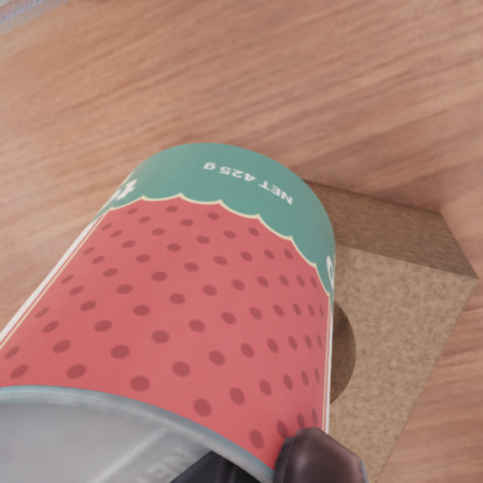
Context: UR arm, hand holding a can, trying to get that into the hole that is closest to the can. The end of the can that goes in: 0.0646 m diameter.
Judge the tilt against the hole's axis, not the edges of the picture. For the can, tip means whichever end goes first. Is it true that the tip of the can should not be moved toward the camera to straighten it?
Yes

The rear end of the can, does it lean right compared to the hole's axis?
No

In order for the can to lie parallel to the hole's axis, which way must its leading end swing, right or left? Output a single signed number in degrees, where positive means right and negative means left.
-2

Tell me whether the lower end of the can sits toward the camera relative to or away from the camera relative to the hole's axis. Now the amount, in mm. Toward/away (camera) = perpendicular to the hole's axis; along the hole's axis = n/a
Toward, 38.4 mm
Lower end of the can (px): (220,247)
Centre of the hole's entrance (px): (254,352)
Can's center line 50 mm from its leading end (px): (170,381)
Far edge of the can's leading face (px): (206,328)
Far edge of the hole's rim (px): (236,423)
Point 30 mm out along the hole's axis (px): (244,421)
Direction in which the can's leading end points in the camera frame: [0.17, -0.54, 0.82]
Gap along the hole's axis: 5.6 mm
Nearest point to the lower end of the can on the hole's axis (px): (252,363)
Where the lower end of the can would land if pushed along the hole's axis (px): (223,238)
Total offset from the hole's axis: 41.9 mm
